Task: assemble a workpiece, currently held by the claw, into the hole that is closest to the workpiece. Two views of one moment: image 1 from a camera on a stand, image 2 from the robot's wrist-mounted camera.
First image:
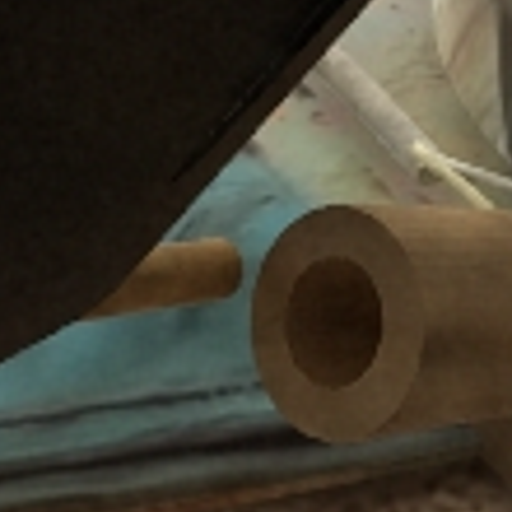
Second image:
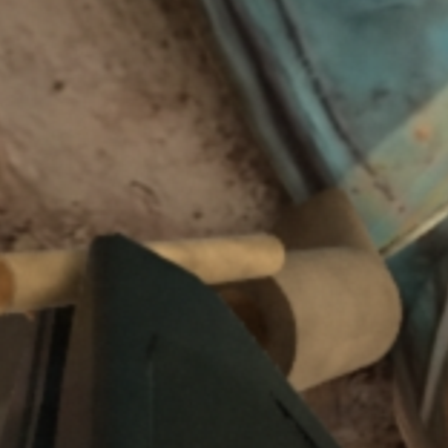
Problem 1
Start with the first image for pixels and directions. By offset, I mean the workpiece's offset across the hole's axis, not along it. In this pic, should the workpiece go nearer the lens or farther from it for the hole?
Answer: Nearer
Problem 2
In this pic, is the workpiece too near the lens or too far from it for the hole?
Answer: Too far
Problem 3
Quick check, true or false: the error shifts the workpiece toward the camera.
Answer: False
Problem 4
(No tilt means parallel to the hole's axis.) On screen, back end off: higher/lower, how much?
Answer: Lower, 5°
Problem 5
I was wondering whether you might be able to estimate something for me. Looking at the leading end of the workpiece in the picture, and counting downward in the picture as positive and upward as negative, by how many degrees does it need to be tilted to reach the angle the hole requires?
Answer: +5°
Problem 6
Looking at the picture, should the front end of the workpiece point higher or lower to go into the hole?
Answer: lower
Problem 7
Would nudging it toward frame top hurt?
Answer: Yes
